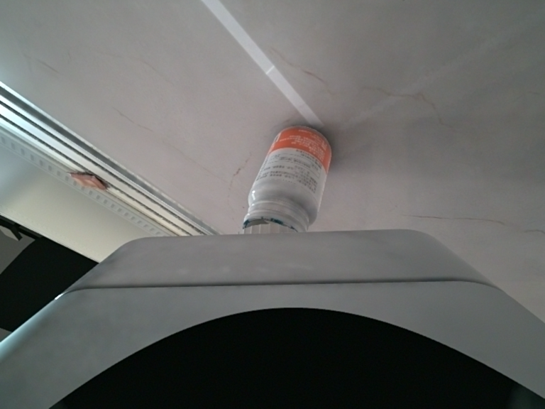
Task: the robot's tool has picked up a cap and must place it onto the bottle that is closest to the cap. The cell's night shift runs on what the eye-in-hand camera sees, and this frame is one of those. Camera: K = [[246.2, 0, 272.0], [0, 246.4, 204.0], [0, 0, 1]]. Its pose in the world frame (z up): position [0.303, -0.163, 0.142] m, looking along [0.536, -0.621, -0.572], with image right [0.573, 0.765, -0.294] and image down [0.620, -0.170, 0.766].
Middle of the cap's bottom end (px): x=268, y=248
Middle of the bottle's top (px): x=271, y=237
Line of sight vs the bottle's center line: 62°
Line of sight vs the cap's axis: 55°
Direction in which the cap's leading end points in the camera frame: [0.01, -0.71, 0.70]
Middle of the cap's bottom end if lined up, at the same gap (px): x=267, y=249
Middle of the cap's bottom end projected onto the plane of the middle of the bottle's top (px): x=273, y=236
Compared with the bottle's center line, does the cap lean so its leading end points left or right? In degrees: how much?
Left, 15°
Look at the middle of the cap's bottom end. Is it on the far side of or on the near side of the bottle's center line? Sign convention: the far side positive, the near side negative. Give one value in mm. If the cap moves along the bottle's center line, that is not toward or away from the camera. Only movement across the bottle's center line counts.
-1.6
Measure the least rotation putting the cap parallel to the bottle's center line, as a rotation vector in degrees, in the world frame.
[18, -4, 0]
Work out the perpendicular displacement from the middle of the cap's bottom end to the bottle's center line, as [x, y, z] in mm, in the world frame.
[0.8, -1.5, 0.0]
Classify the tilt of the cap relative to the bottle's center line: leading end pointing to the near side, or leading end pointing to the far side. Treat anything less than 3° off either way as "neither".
Far side
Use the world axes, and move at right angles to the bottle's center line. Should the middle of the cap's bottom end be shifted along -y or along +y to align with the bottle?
-y
